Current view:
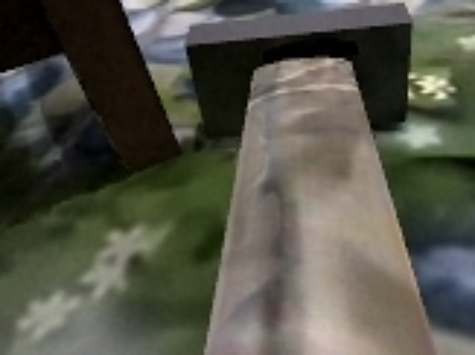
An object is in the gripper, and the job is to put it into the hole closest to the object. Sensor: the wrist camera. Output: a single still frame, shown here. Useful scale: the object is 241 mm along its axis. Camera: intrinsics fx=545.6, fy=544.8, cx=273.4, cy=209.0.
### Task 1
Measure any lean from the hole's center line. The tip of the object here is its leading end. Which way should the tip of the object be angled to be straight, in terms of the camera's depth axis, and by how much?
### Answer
Toward the camera, 11°
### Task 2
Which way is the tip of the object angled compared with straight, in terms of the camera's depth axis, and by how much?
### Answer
Away from the camera, 11°
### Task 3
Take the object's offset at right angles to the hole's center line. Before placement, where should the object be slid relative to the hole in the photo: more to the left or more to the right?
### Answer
It should be slid more to the right.
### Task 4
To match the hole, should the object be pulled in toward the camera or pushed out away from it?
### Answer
Pulled in
